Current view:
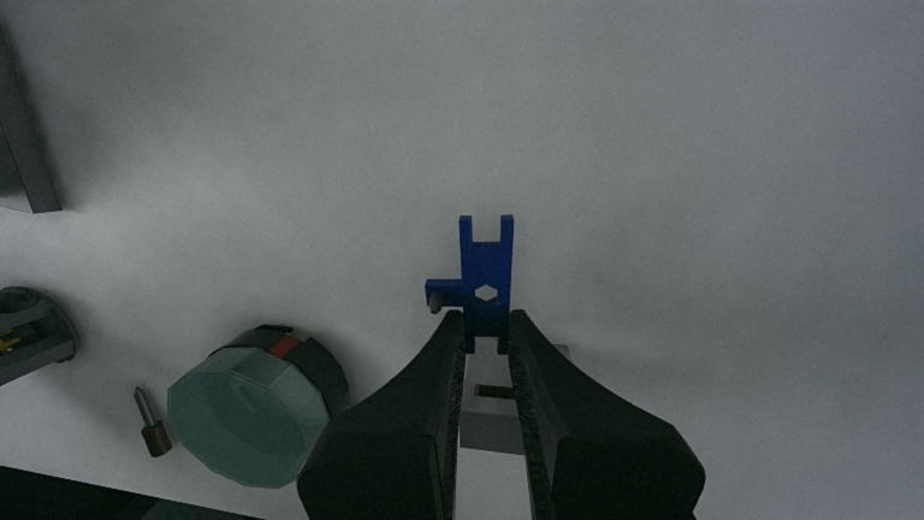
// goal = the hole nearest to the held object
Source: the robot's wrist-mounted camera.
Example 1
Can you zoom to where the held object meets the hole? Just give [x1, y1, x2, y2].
[350, 210, 590, 450]
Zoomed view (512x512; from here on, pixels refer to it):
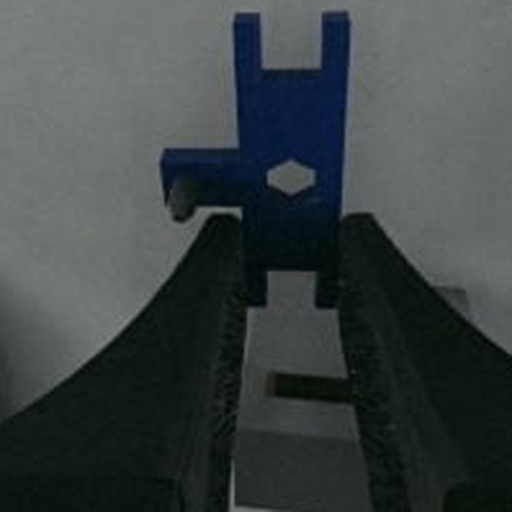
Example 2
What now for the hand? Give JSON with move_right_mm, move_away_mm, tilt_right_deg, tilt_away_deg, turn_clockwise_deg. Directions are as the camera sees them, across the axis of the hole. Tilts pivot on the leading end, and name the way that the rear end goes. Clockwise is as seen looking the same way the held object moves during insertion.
{"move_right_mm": 6.3, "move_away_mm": -3.3, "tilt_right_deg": 0, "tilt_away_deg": 11, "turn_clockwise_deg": 5}
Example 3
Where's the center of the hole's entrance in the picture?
(320, 388)
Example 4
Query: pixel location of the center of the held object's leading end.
(290, 299)
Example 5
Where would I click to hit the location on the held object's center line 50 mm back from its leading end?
(291, 83)
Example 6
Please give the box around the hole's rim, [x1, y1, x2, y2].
[272, 373, 368, 405]
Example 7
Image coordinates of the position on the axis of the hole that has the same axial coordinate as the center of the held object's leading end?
(322, 311)
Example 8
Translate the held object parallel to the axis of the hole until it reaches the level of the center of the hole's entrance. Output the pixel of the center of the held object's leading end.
(290, 375)
